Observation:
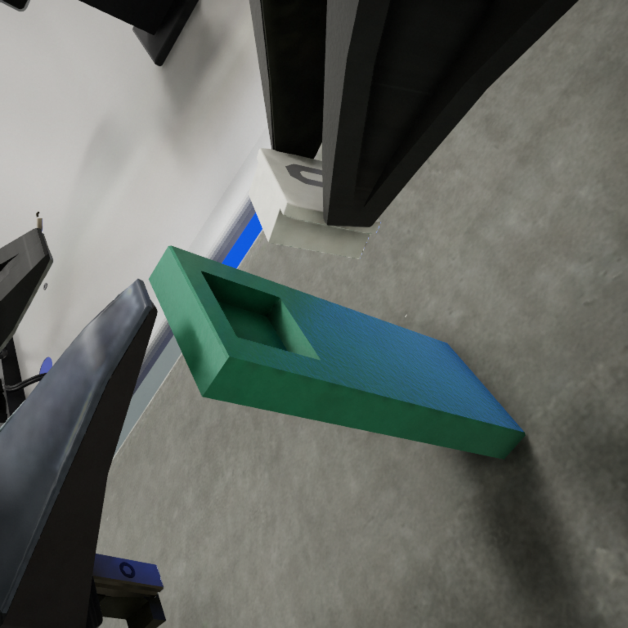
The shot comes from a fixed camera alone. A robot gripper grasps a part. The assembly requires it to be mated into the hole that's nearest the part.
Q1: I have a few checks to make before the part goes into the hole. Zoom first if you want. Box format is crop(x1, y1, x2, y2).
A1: crop(90, 90, 430, 430)
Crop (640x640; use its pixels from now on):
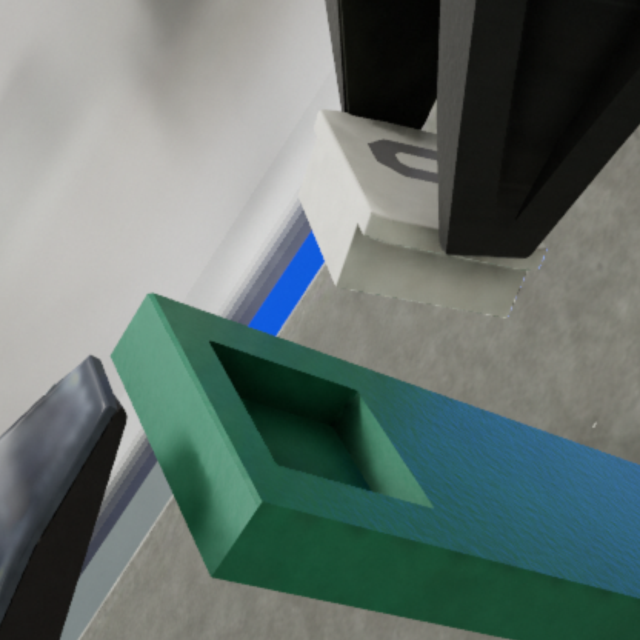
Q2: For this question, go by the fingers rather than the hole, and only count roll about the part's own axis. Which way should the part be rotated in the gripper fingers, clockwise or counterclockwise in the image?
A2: Counterclockwise
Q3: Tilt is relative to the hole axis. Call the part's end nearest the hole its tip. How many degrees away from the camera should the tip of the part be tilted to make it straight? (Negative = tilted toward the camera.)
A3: -9°
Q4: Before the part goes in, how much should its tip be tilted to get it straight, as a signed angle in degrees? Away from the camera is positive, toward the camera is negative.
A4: -9°
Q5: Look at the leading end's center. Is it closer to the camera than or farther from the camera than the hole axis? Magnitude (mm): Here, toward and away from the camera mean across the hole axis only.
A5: 1 mm closer
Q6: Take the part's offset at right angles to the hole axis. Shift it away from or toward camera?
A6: Away
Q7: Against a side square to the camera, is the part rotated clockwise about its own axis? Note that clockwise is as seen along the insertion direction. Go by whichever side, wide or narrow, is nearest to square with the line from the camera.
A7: No
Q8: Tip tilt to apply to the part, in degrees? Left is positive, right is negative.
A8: +12°
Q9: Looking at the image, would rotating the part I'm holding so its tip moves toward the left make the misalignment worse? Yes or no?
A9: No
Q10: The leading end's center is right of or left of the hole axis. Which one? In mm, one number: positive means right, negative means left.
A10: -3
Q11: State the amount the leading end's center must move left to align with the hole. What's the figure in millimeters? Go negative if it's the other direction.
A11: -3
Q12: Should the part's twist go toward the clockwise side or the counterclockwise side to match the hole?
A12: counterclockwise
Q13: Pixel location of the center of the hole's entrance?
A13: [320, 423]
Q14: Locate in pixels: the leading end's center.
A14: [399, 256]
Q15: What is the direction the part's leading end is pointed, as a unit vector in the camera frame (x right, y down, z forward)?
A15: [-0.33, 0.81, 0.49]
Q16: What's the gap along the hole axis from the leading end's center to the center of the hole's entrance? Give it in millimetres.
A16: 24 mm
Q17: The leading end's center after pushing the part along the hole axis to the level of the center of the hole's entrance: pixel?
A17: [296, 411]
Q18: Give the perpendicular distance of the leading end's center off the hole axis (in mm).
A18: 4
